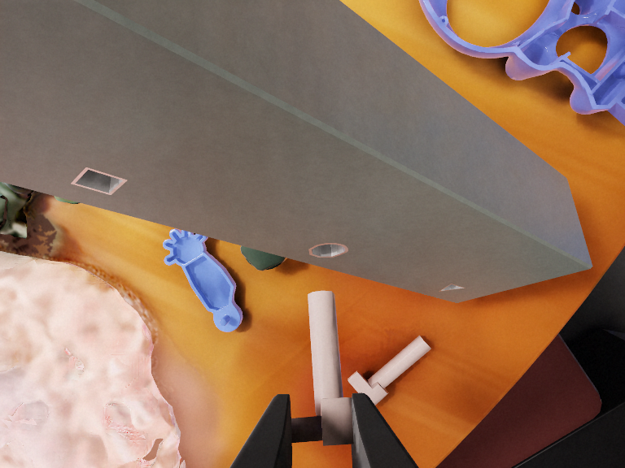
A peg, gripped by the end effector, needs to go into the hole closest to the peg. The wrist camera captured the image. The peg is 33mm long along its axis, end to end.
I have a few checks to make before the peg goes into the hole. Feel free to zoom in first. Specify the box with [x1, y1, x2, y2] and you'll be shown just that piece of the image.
[180, 130, 470, 420]
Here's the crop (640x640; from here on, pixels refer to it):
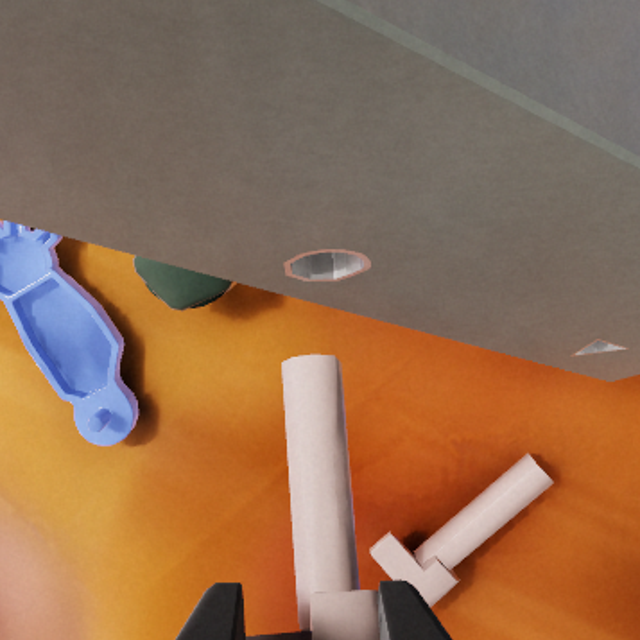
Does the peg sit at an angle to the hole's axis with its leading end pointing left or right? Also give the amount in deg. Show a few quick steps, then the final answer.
Leading end at [310, 362]
20 mm back along its center line: [324, 557]
If it were straight, that would be at [322, 558]
The difference has a component of 2.1 px right
At about 10.09 px/mm, that's 2.1 / 10.09 = 0.2 mm
Its rear end leans asin(0.2 / 20) = 1° that way, so its leading end points left
So: Left, 1 deg
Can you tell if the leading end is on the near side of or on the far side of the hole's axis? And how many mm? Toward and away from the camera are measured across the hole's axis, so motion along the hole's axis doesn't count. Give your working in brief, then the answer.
Leading end at [310, 362], hole at [326, 266]
Gap along the axis ≈ 9.5 mm
Pushed straight in, it lands at [305, 279]
Its miss has a component of 11.5 px to the far side
Scale that way ≈ 3.27 px/mm
Offset = 11.5 / 3.27 = 3.5 mm
So: Far side, 3.5 mm
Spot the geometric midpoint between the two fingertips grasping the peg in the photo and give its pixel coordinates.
[311, 630]
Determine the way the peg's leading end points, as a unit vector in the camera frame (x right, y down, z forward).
[-0.06, -0.92, 0.39]
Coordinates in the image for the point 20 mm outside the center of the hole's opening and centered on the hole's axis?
[339, 453]
